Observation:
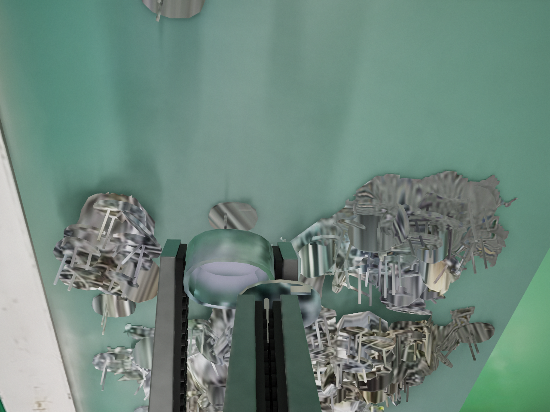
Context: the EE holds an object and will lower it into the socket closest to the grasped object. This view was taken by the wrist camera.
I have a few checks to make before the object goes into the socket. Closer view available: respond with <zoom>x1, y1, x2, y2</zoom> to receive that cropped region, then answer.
<zoom>120, 142, 390, 412</zoom>
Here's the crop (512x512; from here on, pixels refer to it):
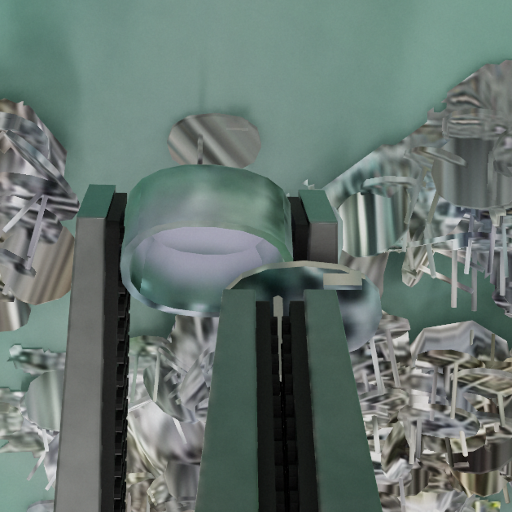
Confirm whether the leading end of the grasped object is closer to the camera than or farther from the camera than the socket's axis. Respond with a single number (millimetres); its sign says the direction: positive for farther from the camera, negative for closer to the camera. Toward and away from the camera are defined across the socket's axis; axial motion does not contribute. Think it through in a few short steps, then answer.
Leading end at (301, 309), socket at (206, 271)
Gap along the axis ≈ 9.9 mm
Pushed straight in, it lands at (298, 258)
Its miss has a component of 10.3 px closer to the camera
Scale that way ≈ 4.19 px/mm
Offset = 10.3 / 4.19 = 2.5 mm
Answer: -2.5
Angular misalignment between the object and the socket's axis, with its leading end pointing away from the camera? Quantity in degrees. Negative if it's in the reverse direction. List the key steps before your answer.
If it were straight, the object would be seen about 52° from end-on
It's seen about 47° from end-on
Its tail end leans 52 - 47 = 5° closer to the camera, so its leading end points farther from the camera
Answer: +5
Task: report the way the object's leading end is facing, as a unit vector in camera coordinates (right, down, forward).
[-0.03, -0.61, 0.79]
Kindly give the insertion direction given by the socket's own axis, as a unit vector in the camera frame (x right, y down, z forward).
[-0.04, -0.68, 0.73]
